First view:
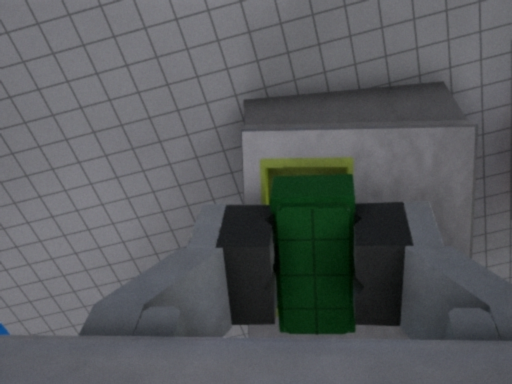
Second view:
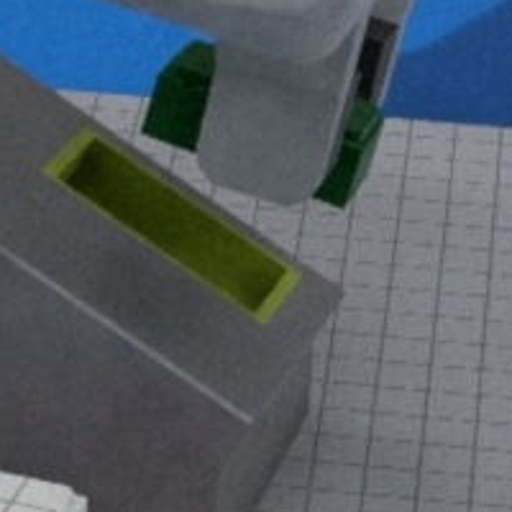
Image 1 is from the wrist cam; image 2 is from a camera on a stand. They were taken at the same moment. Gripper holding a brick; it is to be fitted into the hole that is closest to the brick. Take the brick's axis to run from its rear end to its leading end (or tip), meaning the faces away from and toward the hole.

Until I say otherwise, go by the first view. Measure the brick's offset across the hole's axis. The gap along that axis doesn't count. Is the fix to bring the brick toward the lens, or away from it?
Away from the lens, 5 mm.
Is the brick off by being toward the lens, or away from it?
Toward the lens, 5 mm.
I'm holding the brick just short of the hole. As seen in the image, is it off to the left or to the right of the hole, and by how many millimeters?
To the right, 2 mm
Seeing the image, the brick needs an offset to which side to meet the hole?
The left
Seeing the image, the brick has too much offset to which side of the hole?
The right
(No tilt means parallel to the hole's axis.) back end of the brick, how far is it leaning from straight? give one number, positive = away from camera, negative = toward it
+14.6°
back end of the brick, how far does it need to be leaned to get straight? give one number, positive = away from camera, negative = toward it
-14.6°
